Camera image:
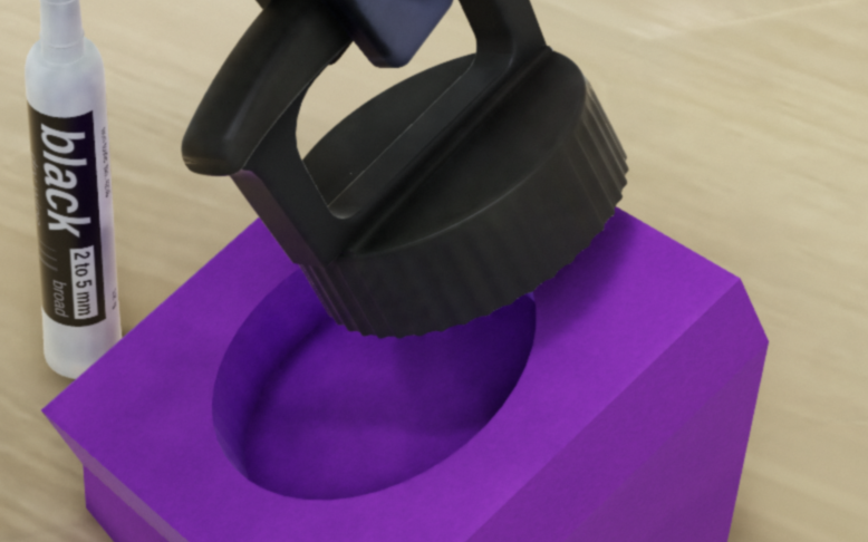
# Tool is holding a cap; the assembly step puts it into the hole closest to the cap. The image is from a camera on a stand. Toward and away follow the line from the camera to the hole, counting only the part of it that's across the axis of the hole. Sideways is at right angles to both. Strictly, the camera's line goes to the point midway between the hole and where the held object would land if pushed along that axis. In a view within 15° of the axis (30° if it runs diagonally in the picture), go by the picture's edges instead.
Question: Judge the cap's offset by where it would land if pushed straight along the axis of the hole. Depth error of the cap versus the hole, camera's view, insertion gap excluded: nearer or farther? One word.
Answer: farther
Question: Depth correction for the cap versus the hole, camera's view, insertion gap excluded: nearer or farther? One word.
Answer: nearer
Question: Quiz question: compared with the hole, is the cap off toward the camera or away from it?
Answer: Away from it
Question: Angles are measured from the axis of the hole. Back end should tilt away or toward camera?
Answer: toward
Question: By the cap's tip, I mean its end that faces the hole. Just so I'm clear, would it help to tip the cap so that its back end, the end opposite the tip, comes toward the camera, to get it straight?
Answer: Yes
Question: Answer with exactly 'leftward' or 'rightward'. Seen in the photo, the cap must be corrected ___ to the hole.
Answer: leftward
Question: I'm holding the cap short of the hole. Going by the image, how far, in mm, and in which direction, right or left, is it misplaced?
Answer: 31.2 mm, right
